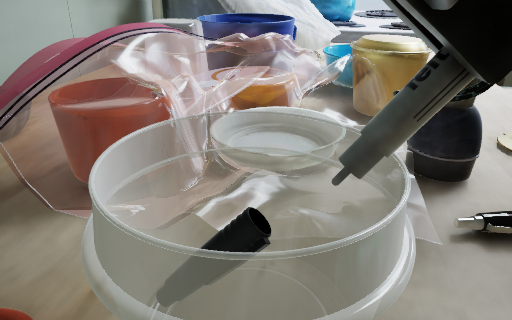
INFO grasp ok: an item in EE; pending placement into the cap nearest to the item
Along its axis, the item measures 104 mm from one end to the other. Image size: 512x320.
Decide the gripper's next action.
Swing the item's rear end 6 degrees down in the image and 3 degrees farther from the camera, pivoting on its leading end. Shift the item 5 mm up in the image and 6 mm farther from the camera. Then slide it straight in.
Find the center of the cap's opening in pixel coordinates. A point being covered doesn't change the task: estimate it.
[259, 220]
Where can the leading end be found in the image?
[332, 184]
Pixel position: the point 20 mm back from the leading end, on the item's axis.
[381, 136]
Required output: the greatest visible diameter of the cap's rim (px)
32
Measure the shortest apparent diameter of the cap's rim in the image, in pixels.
12
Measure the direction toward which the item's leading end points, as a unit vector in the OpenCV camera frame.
[-0.64, 0.70, 0.32]
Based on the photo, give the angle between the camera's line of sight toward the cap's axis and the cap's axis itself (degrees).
68
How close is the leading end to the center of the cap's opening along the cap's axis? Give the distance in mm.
28 mm
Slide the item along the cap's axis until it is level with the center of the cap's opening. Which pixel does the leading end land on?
[264, 237]
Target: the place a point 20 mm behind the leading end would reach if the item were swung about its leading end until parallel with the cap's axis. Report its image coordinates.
[387, 142]
